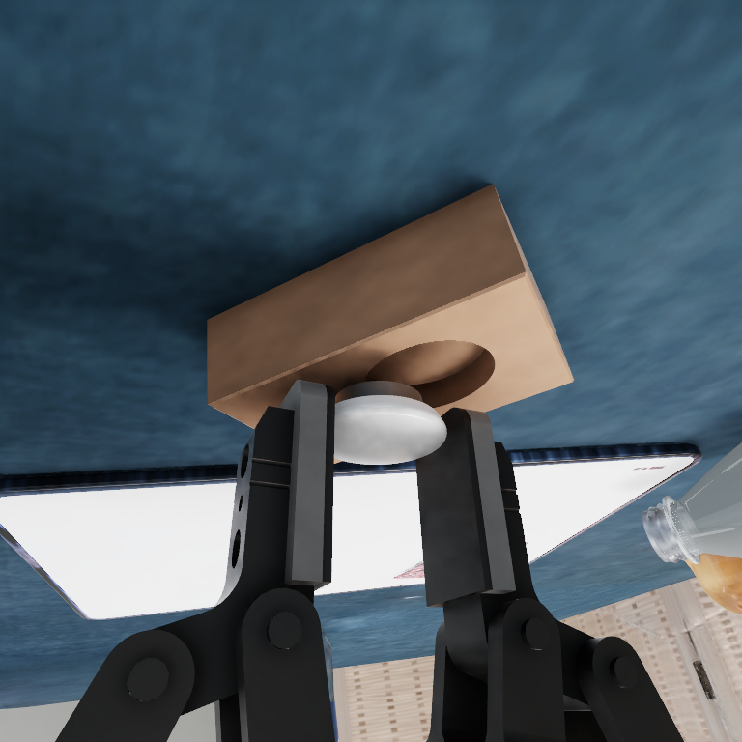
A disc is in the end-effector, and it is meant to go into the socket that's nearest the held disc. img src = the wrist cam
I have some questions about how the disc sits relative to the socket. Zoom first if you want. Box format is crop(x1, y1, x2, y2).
crop(110, 180, 530, 600)
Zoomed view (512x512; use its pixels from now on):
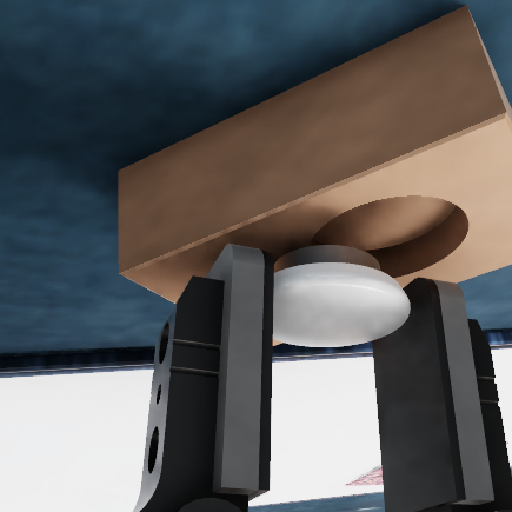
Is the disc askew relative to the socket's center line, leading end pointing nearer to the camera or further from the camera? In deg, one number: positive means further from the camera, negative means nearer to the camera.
0
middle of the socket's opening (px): (388, 242)
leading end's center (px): (326, 270)
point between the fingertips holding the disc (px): (328, 319)
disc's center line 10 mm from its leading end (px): (327, 322)
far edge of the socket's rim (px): (392, 278)
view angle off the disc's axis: 63°
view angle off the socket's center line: 61°
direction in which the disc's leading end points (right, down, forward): [-0.02, -0.87, 0.50]
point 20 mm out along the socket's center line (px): (411, 343)
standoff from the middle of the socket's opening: 4.1 mm
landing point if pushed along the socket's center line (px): (323, 251)
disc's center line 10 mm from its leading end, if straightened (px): (335, 321)
